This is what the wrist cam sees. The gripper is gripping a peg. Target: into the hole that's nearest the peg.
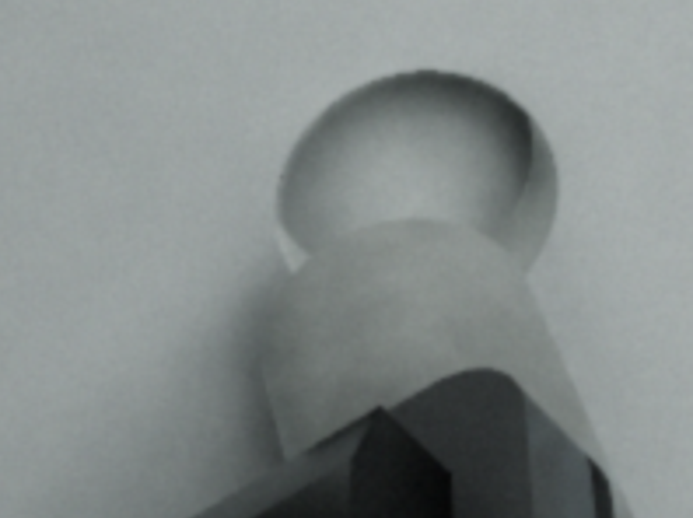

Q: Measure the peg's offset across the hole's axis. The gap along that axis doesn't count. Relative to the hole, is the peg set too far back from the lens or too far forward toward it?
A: Too far back from the lens, 2.9 mm.

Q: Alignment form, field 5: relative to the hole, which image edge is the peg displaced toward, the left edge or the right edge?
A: Left edge

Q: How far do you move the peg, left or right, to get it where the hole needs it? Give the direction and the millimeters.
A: 3.8 mm right

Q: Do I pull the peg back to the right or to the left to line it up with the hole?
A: right

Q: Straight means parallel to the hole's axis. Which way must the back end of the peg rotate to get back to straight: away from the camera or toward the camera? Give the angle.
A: Toward the camera, 6°

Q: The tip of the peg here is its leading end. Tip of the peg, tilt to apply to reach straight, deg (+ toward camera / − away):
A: -6°
